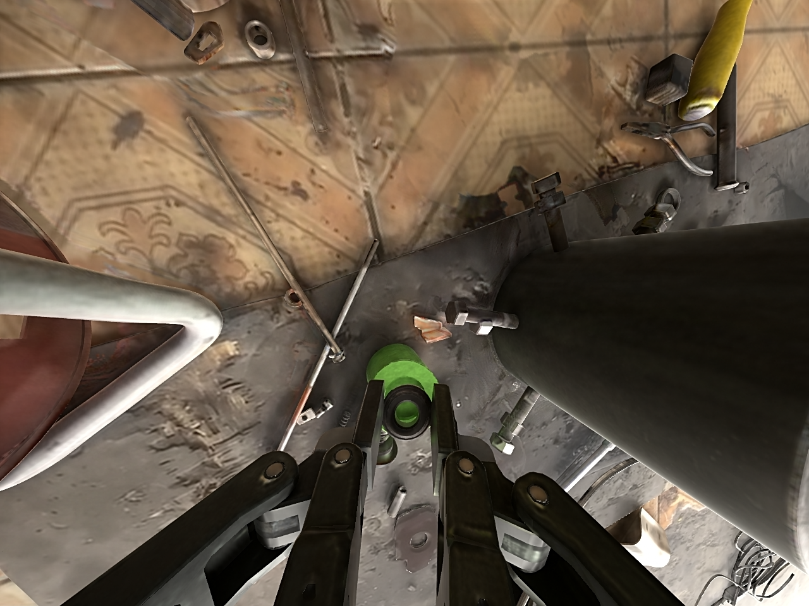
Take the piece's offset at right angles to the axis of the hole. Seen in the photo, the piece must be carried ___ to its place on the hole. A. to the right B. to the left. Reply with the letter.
B

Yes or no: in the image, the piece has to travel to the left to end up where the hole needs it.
Yes
